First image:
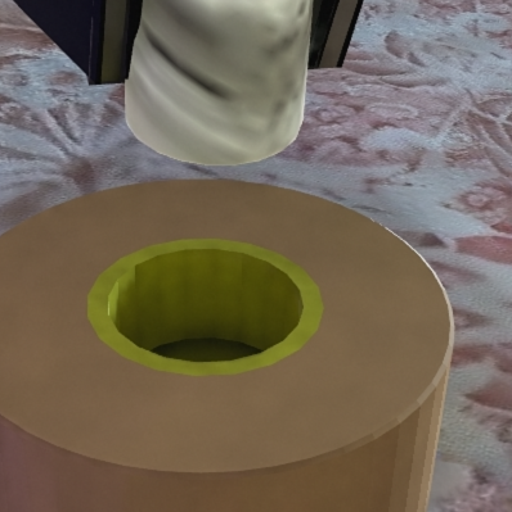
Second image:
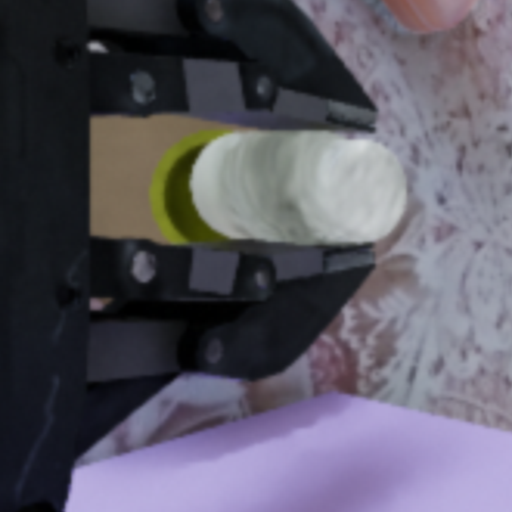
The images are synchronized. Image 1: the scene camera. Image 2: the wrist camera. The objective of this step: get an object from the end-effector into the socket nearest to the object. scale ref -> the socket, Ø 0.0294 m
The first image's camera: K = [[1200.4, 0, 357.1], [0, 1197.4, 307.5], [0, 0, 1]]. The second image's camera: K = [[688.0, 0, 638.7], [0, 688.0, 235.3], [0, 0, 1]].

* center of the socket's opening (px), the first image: (206, 301)
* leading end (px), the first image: (214, 125)
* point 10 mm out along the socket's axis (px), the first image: (206, 247)
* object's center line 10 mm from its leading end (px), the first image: (216, 63)
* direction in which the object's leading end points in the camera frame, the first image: [-0.10, 0.79, 0.61]
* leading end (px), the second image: (243, 185)
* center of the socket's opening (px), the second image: (223, 196)
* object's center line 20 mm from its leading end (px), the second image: (297, 188)
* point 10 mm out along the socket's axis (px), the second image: (244, 197)
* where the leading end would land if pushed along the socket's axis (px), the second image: (186, 182)
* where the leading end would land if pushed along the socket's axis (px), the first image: (212, 265)
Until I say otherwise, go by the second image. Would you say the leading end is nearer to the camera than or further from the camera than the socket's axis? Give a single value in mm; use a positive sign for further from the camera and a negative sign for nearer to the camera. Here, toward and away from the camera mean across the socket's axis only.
-9
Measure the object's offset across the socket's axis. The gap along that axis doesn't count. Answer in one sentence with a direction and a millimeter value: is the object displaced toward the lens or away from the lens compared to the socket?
It is displaced 9 mm toward the lens.
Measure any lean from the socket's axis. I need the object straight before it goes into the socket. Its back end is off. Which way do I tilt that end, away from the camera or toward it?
Toward the camera.
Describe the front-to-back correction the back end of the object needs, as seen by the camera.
Leaning toward the camera
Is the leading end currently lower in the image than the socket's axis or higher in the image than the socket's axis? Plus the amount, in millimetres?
3 mm higher
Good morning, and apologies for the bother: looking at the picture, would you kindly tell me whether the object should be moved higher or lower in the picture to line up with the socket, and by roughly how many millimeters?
Lower, by 3 mm
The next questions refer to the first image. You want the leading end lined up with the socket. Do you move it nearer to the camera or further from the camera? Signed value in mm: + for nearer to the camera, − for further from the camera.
10
